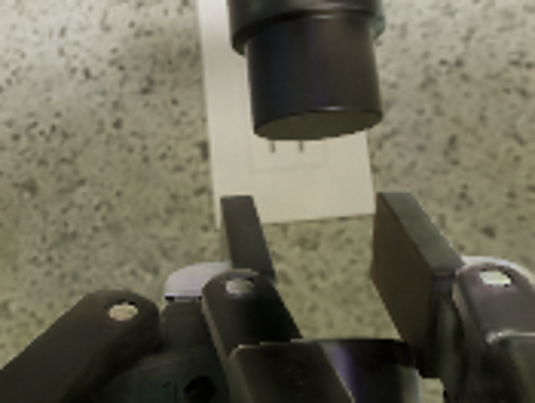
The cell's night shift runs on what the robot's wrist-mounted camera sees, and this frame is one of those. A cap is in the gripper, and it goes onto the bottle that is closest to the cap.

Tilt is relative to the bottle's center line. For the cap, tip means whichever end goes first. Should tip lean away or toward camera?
toward

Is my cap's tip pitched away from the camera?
Yes.

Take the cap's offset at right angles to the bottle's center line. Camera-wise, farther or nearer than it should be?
Farther

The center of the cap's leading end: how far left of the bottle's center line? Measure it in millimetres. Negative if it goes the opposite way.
1.9

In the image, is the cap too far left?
Yes
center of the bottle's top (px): (317, 127)
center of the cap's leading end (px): (332, 348)
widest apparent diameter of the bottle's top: 133 px
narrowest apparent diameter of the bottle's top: 30 px
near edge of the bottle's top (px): (316, 111)
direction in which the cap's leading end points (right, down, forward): [-0.02, -0.92, 0.39]
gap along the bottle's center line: 40.8 mm
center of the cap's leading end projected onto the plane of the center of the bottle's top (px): (309, 141)
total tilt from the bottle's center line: 10°
